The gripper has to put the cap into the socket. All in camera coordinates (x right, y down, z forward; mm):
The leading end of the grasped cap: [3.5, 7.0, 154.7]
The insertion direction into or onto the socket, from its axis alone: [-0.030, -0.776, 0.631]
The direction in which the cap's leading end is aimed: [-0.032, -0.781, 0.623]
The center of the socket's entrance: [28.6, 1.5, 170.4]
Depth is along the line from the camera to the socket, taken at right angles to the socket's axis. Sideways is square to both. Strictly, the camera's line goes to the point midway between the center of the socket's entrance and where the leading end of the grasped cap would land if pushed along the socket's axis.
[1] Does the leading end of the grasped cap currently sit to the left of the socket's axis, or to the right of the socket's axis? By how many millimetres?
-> left, 24 mm

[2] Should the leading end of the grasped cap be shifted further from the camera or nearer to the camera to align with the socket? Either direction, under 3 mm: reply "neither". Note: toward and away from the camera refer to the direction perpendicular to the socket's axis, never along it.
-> further

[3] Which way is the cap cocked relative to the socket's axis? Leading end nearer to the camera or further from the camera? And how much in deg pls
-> nearer, 1°
